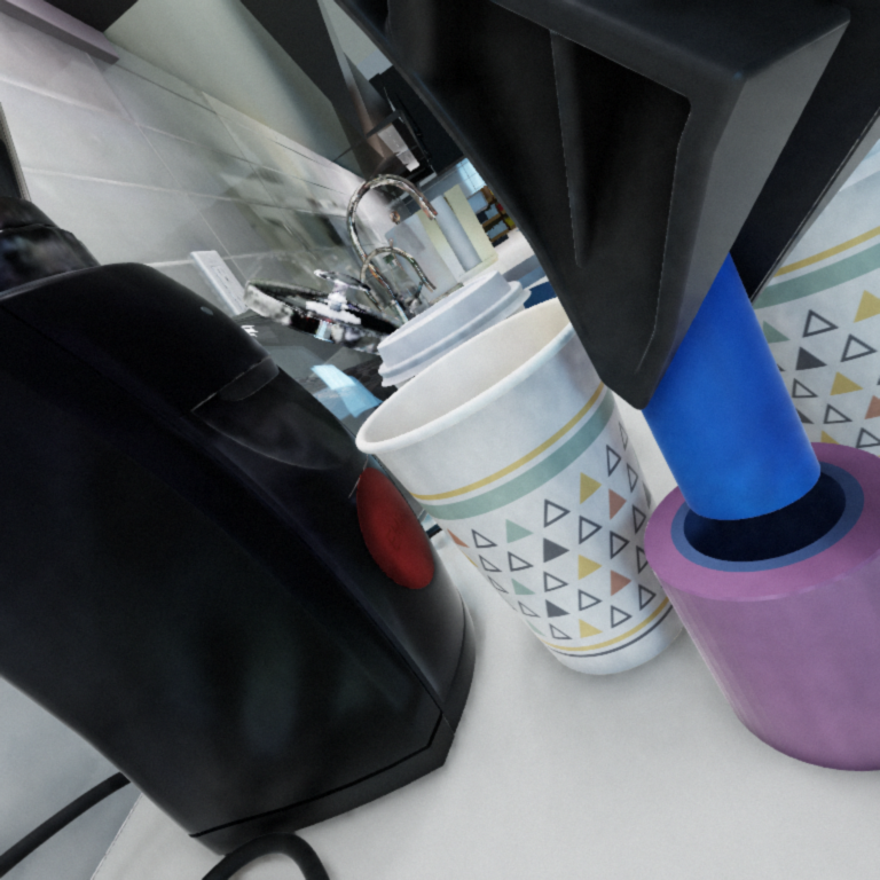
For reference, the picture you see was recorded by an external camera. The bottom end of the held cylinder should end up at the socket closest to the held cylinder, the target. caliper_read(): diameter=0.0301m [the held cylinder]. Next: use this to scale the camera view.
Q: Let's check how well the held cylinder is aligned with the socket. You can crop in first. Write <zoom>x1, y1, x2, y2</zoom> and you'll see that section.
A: <zoom>530, 300, 880, 650</zoom>
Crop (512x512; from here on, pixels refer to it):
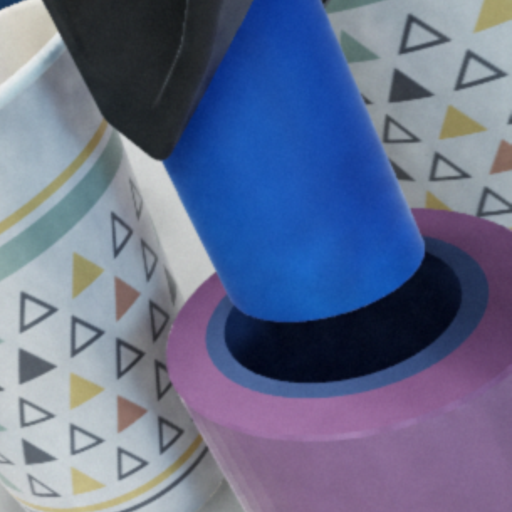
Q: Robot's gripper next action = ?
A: Swing the held cylinder's rear end 4 degrees toward the viewer, pivoting on its lower end. Then push it straight in.
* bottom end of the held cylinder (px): (321,269)
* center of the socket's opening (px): (333,308)
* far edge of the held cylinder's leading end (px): (302,231)
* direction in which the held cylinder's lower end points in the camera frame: [0.50, 0.84, 0.22]
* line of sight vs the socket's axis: 54 degrees
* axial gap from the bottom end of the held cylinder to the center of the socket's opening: 7.1 mm
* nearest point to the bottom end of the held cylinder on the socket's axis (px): (317,276)
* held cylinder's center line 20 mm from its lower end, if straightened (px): (274,172)
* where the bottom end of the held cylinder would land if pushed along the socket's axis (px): (336,302)
